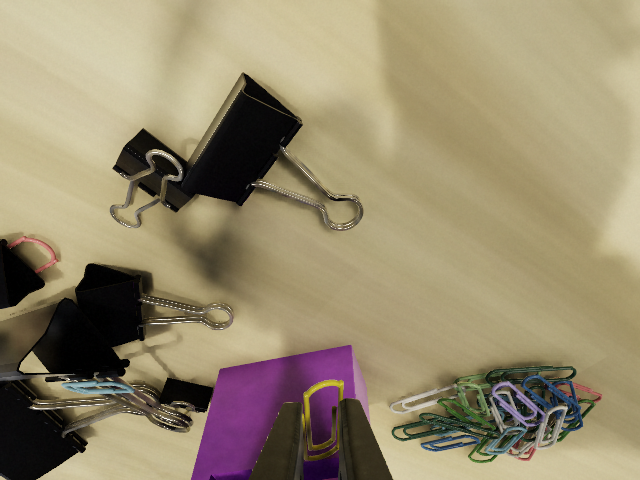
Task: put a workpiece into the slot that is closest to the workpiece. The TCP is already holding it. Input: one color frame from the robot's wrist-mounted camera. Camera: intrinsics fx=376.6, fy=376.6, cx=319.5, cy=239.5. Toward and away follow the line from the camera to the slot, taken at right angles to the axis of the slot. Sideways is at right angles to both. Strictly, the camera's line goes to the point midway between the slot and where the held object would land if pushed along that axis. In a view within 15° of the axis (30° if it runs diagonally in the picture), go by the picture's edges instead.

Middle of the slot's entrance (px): (316, 470)
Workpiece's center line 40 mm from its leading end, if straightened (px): (276, 377)

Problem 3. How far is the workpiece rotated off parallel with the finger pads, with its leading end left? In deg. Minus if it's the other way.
-1

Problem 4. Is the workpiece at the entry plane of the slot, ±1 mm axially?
Yes

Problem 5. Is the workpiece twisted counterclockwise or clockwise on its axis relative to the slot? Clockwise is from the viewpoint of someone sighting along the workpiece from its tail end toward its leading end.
Counterclockwise

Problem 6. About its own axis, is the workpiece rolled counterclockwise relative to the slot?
Yes

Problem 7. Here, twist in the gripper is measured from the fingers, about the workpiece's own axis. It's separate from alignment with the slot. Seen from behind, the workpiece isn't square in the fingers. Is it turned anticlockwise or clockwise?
anticlockwise

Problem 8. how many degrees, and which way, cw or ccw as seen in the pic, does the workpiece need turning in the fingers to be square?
18° cw
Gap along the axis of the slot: 0.9 mm

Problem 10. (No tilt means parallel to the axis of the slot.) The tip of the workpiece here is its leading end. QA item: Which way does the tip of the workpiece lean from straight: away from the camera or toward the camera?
The tip leans 12° away from the camera.

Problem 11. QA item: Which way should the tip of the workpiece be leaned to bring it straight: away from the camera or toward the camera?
The tip should be leaned 12° toward the camera.

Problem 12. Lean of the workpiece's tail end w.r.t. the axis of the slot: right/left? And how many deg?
Right, 10°

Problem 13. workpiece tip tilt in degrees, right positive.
-10
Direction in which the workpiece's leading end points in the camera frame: [0.01, 0.77, 0.64]

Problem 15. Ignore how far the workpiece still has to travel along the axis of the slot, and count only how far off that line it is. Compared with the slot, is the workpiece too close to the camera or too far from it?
Too far

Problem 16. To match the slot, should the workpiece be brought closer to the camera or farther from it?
Closer
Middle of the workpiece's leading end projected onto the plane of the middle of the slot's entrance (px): (323, 458)
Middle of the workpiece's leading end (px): (322, 457)
